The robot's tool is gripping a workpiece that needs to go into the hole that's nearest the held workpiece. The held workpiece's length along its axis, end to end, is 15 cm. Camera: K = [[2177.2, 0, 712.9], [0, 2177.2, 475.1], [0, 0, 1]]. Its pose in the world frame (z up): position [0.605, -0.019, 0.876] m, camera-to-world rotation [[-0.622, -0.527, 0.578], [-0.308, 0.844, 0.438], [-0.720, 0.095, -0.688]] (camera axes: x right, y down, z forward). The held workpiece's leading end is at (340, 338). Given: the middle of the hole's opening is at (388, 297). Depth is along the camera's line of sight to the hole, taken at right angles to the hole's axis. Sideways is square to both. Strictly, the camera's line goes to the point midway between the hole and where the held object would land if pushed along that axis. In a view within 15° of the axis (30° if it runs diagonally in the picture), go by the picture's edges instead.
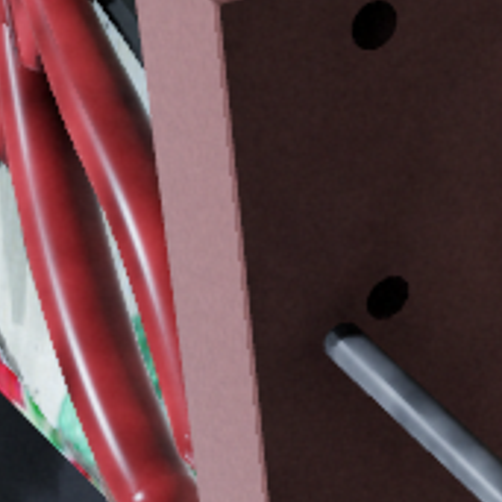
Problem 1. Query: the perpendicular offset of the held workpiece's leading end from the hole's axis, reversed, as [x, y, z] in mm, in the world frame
[0.0, -4.5, -6.7]

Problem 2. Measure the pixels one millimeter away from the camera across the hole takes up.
5.8

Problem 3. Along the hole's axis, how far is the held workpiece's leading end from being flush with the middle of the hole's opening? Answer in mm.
1.4 mm

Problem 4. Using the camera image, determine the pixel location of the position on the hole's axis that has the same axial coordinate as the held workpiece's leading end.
(394, 303)

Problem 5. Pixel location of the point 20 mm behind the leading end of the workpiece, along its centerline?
(429, 421)

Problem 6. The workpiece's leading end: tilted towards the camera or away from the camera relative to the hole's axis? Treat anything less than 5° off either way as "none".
none

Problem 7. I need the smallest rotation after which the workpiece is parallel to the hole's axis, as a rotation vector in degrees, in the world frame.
[0, 0, -1]

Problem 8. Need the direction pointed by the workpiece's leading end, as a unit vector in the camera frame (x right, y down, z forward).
[-0.62, -0.52, 0.59]

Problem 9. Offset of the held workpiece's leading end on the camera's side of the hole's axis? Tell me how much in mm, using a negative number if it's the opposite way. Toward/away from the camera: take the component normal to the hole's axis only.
+2.7

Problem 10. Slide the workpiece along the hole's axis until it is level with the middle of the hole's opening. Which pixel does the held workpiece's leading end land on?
(334, 332)

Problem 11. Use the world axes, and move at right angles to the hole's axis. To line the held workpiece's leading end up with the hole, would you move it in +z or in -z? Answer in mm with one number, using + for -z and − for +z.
+6.7

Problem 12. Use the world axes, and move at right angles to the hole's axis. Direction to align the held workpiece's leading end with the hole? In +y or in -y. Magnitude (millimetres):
4.5 mm -y

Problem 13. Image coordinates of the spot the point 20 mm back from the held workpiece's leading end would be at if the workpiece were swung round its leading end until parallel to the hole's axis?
(430, 422)

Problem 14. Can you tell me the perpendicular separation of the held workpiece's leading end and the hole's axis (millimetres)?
8.0
